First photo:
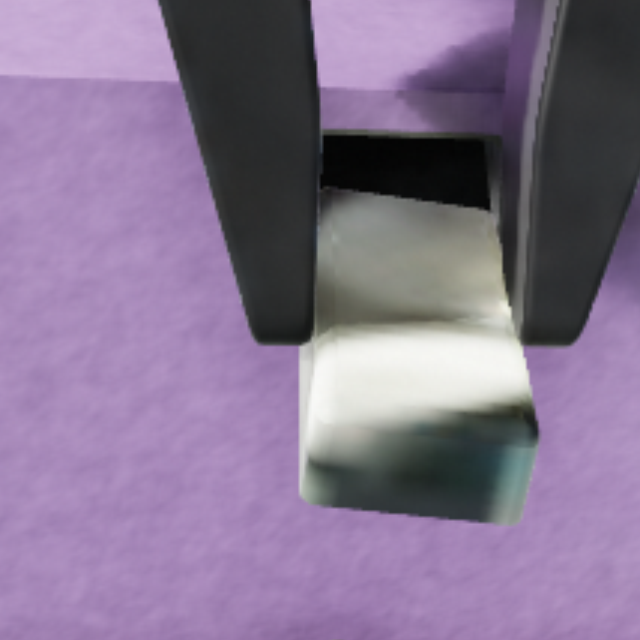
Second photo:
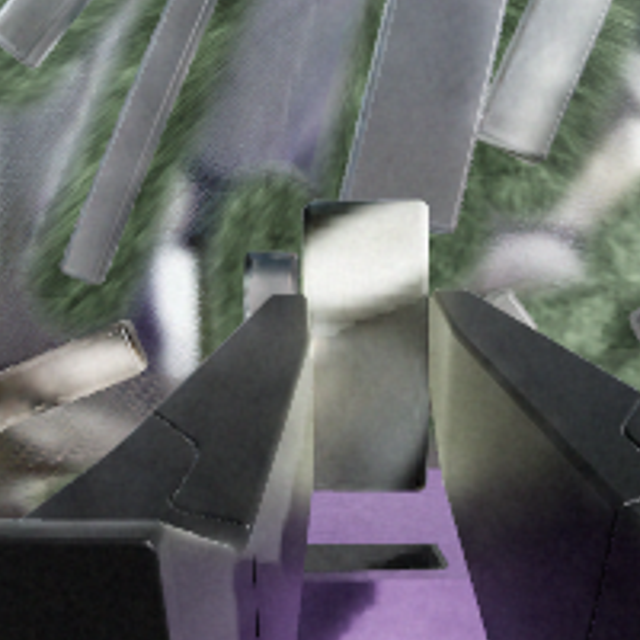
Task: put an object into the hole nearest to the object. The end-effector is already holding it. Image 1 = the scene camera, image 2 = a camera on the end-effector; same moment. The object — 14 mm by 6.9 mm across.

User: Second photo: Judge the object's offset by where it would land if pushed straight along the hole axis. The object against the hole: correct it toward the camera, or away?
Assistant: away
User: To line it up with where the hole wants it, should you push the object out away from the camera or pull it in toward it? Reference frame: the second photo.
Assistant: Push out
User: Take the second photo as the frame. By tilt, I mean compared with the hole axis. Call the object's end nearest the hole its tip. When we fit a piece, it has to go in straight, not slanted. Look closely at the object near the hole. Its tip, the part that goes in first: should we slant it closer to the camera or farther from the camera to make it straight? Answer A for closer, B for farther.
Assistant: A
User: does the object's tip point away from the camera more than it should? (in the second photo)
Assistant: yes
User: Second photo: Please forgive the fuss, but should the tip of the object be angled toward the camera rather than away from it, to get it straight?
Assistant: Yes
